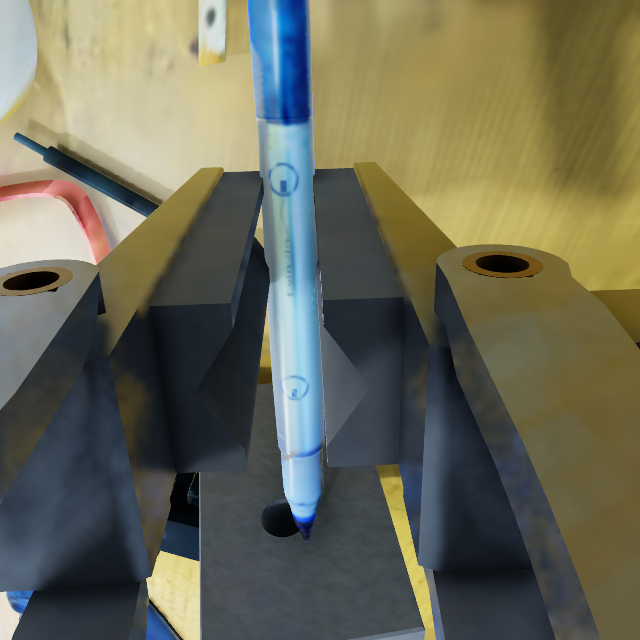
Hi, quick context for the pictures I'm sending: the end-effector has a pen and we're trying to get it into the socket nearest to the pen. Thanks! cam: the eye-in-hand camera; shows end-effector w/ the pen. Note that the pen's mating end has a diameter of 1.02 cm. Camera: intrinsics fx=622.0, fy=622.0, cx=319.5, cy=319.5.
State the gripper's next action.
Tilt the pen's rear end 11° toward the camera, pivoting on its leading end. Move the pen 5 mm left and 8 mm away from the camera. Then guide it straight in.

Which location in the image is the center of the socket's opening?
(283, 517)

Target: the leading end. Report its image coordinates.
(306, 541)

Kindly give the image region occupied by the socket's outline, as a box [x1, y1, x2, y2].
[261, 498, 306, 537]

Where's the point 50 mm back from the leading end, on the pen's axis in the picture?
(297, 354)

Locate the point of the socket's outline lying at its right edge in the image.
(306, 515)

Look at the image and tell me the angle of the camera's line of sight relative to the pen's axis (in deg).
45°

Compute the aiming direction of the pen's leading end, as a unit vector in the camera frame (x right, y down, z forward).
[0.03, 0.90, 0.43]

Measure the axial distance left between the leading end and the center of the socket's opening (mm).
2 mm

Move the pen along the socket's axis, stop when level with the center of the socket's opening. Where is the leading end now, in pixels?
(306, 545)

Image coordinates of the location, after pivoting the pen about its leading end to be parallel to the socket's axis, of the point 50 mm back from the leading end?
(297, 383)
